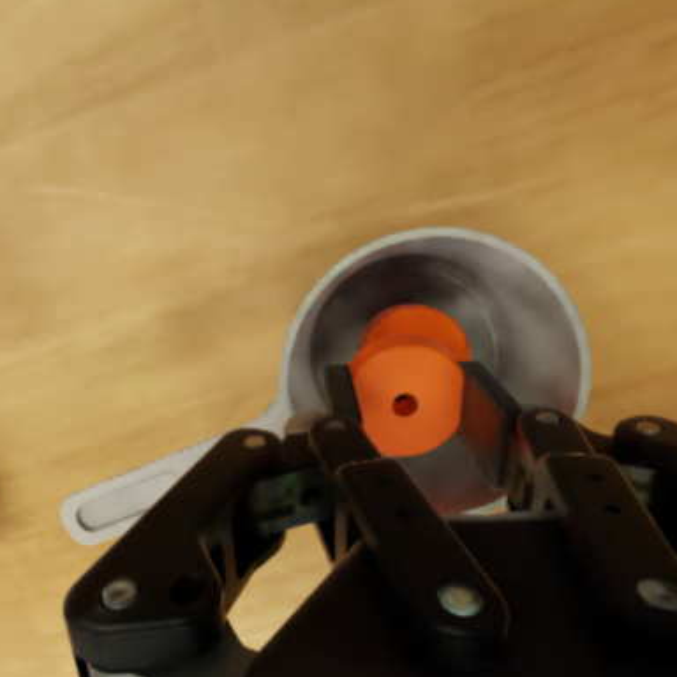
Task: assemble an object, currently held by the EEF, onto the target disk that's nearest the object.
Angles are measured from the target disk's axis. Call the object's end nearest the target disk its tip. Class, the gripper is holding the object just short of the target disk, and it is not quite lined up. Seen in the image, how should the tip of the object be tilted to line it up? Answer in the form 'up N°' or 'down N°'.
down 12°
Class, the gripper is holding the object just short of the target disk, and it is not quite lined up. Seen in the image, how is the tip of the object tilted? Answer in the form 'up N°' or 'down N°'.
up 12°
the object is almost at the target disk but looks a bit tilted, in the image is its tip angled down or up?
its tip is angled up.
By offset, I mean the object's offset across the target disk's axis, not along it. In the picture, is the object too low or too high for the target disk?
It's too low in the picture.
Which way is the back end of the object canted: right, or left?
It's canted right.
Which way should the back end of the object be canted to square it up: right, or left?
It should be canted left.
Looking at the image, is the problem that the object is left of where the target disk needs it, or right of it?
It's left of it.
